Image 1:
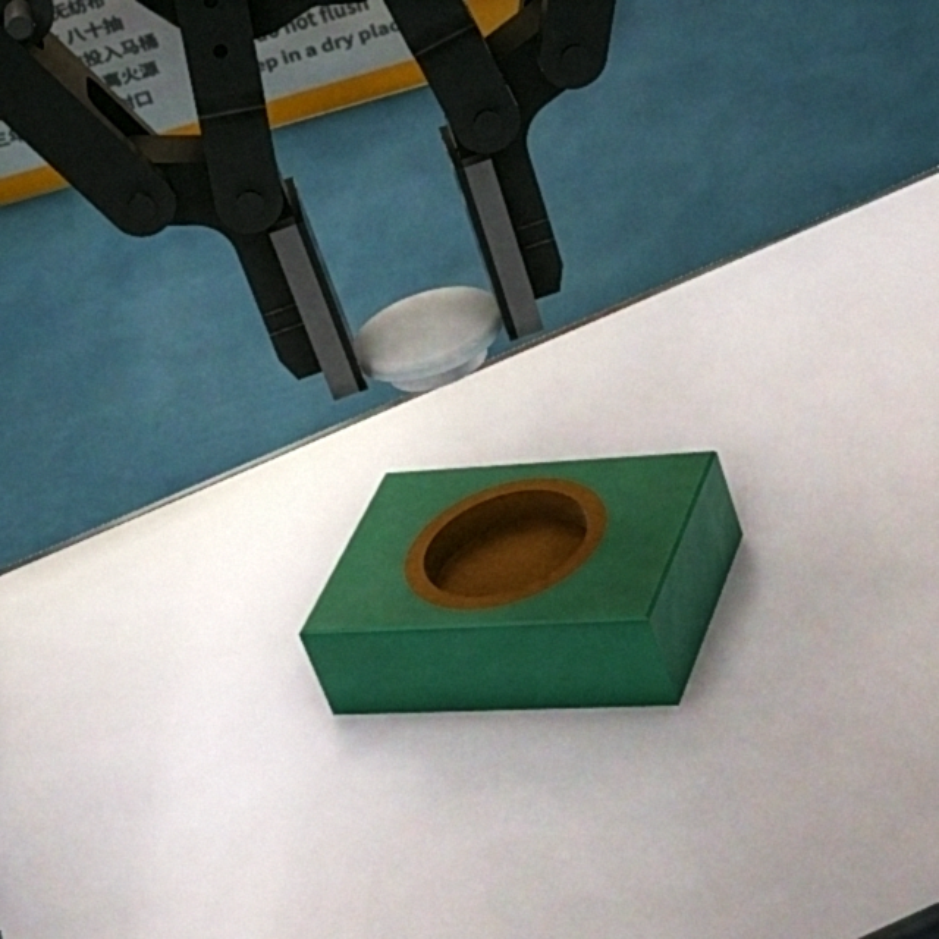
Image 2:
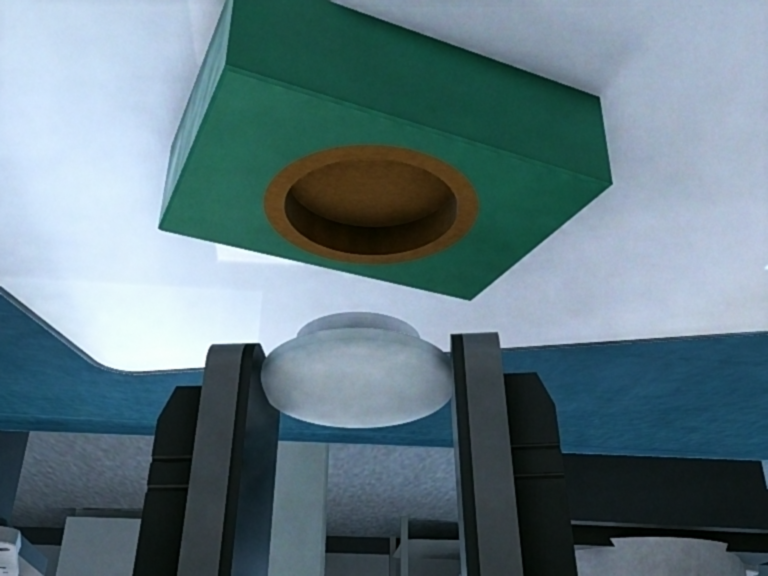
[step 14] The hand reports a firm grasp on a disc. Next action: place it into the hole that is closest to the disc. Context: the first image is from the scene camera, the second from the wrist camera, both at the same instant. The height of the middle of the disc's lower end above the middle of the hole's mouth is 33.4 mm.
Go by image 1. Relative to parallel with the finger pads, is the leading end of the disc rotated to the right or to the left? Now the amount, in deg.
0°
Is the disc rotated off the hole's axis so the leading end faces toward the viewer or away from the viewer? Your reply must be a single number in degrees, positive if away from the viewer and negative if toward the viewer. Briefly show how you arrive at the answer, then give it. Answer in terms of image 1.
Leading end at (438, 363)
10 mm back along its center line: (422, 318)
If it were straight, that would be at (421, 319)
The difference has a component of 1.3 px away from the viewer
At about 2.58 px/mm, that's 1.3 / 2.58 = 0.5 mm
Its tail end leans asin(0.5 / 10) = 3° that way, so its leading end points toward the viewer
Final answer: -3
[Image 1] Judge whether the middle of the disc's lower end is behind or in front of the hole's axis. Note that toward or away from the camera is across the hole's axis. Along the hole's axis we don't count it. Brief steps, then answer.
Image 1: leading end at (438, 363), hole at (505, 542)
Image 2: leading end at (358, 342), hole at (371, 211)
Let g be the gap along the axis, d the offset away from image 1's camera, and s the offset to the right in image 1
s ≈ -0.1 mm
In image 1 it looks 35.8 mm out along the axis: 0.83 g + 0.55 d = 35.8
In image 2 it looks 20.1 mm out along the axis: 0.83 g - 0.55 d - 0.06 s = 20.1
Solving: g = 33.7 mm, d = 14.3 mm
Final answer: behind
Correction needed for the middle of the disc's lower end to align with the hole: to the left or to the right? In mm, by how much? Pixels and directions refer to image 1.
0.1 mm right
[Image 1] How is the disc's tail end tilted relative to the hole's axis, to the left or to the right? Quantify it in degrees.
1° right
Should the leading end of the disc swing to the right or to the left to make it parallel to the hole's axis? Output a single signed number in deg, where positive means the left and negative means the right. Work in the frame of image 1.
-1
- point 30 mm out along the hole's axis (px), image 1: (457, 414)
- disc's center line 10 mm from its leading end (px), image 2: (357, 402)
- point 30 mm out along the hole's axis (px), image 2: (368, 358)
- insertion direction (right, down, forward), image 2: [0.01, -0.88, 0.47]
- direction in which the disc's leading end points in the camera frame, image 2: [-0.01, -0.86, 0.52]
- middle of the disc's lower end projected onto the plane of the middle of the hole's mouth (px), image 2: (362, 165)
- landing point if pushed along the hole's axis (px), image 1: (490, 504)
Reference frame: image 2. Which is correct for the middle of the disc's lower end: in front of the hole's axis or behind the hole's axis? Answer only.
in front
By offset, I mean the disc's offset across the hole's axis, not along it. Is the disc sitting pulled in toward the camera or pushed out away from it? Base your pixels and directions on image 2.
Pulled in toward the camera, 14.1 mm.
